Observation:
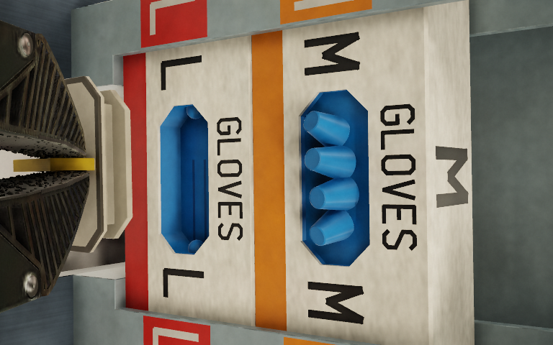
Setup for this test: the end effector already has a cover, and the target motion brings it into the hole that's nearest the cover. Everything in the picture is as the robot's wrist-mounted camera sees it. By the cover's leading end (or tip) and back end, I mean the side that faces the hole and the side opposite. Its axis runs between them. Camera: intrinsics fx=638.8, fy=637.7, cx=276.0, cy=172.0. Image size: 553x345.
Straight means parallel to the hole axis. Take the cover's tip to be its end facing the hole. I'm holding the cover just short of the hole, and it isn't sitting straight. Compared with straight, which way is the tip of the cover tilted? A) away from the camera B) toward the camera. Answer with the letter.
B
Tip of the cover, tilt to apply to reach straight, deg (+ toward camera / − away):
-3.3°
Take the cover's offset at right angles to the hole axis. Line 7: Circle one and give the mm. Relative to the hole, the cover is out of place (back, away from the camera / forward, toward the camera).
Back, away from the camera, 2 mm
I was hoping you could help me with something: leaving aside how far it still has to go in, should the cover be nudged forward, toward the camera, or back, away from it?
forward
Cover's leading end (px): (107, 164)
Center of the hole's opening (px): (182, 179)
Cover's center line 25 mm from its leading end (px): (42, 165)
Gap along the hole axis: 36 mm
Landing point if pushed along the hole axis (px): (178, 165)
